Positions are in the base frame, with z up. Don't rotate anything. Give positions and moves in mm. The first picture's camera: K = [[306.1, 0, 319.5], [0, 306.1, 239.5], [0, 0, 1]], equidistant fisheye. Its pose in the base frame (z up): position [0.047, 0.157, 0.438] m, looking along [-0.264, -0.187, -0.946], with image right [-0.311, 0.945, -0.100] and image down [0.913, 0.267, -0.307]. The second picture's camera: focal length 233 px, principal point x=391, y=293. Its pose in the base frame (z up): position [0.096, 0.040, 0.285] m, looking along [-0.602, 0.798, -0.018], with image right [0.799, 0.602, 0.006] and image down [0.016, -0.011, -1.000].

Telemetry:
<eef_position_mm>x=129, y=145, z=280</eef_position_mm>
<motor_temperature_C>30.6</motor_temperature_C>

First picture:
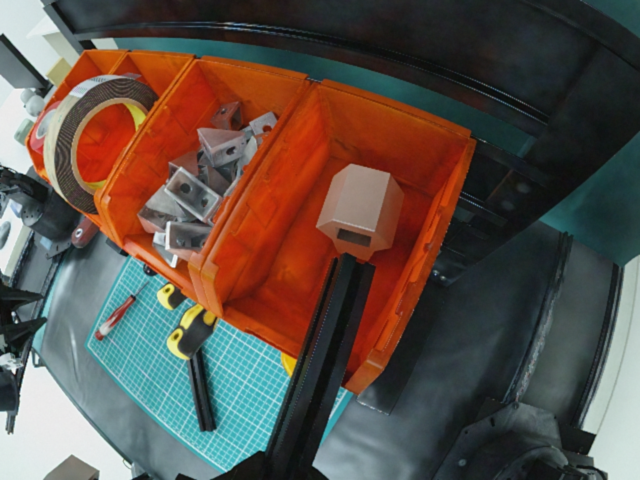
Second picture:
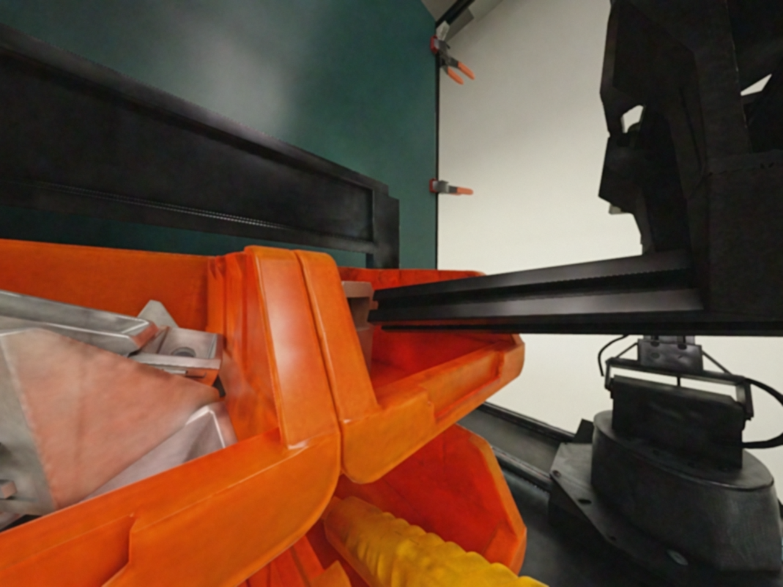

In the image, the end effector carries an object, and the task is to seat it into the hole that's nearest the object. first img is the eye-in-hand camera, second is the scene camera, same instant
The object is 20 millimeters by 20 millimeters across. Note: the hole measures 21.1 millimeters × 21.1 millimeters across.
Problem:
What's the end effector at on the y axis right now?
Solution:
145 mm

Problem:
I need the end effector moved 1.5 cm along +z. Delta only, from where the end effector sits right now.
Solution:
x=0, y=0, z=15
